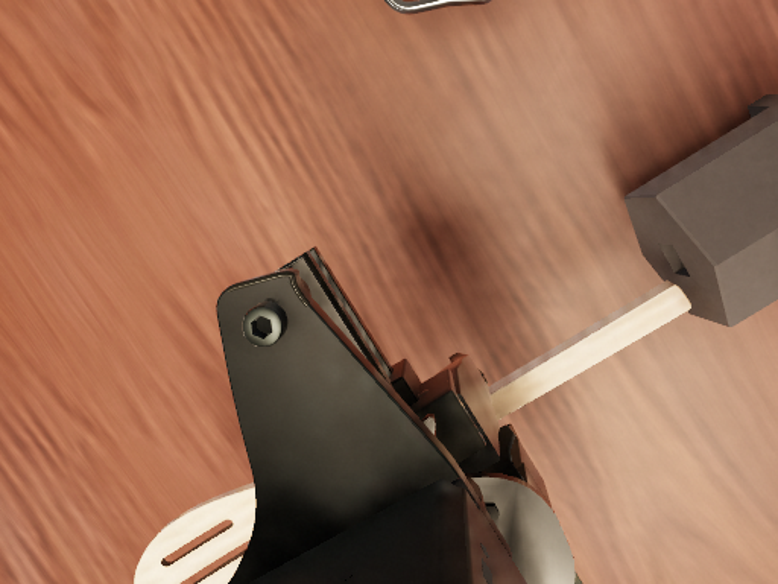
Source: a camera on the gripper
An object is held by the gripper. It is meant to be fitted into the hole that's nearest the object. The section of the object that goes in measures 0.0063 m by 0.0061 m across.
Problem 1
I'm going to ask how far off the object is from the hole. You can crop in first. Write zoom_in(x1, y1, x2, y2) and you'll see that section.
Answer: zoom_in(570, 180, 770, 380)
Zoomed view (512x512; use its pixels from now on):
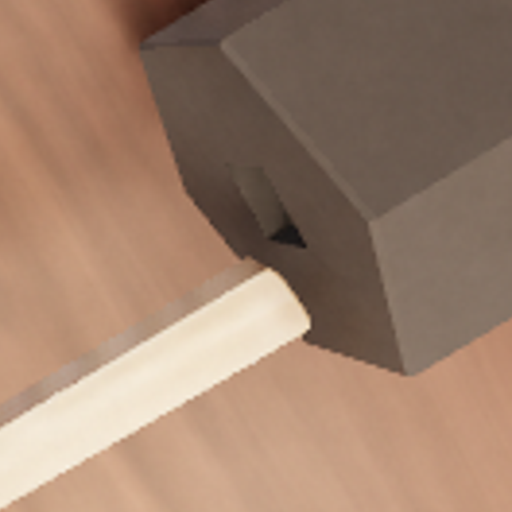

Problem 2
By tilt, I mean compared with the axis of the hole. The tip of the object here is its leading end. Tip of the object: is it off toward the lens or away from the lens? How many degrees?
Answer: Toward the lens, 6°

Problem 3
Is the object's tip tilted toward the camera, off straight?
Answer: Yes.

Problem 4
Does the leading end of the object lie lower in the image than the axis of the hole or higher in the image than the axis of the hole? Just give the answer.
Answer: Lower

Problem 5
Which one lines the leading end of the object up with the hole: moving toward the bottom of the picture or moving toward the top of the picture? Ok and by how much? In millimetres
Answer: 6.6 mm up

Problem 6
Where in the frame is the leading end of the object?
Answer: (284, 288)

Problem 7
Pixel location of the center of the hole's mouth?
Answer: (265, 205)

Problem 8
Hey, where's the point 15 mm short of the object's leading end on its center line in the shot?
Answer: (125, 383)

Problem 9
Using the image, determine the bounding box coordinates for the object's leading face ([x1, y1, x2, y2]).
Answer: [254, 251, 316, 326]

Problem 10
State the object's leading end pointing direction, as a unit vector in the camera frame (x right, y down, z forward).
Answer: [0.83, -0.53, -0.15]

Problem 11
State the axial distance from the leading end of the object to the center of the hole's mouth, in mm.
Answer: 2.8

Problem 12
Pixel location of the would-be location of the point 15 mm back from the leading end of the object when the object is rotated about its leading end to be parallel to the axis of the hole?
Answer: (128, 383)

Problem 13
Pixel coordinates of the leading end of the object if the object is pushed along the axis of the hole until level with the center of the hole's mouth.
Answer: (313, 270)

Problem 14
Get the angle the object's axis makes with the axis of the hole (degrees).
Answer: 6
